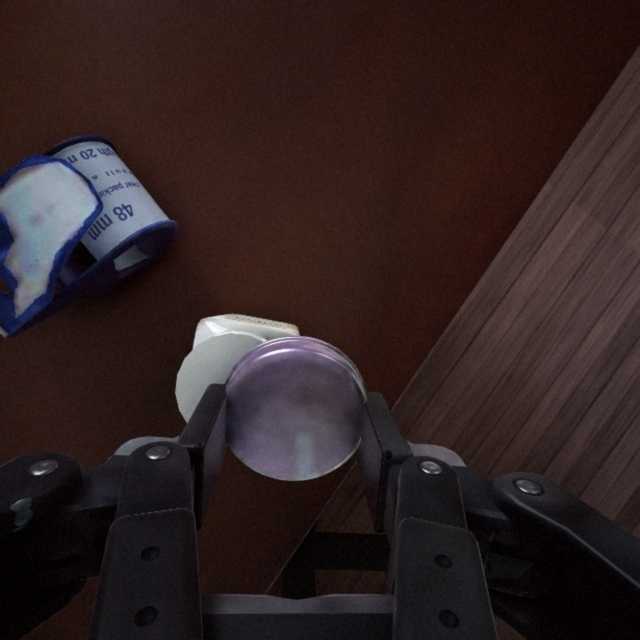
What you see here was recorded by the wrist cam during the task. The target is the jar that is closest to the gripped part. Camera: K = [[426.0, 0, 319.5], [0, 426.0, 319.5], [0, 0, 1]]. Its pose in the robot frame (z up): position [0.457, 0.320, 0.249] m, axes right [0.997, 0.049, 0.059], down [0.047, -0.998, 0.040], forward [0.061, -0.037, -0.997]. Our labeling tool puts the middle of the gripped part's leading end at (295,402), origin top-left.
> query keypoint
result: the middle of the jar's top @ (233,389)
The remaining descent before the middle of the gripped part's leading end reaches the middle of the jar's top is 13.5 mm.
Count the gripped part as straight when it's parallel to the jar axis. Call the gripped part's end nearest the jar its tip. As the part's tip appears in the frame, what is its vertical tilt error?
Tip tilted up
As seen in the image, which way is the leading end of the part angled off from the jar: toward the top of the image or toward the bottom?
top
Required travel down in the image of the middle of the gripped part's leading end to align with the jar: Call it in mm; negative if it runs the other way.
-1.5
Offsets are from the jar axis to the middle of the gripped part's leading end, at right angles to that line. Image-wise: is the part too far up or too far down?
Too far down
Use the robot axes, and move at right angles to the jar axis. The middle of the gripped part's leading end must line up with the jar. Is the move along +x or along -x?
-x
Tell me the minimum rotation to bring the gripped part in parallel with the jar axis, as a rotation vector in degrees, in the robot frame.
[-13, 0, 0]
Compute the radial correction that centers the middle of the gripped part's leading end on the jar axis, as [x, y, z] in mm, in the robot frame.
[-21.1, 0.5, 0.0]
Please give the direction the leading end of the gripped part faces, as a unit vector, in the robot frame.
[-0.01, 0.23, -0.97]
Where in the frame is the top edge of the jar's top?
(232,332)
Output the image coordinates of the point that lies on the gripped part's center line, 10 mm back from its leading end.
(295,418)
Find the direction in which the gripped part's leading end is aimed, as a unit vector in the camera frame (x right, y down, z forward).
[-0.05, -0.26, 0.96]
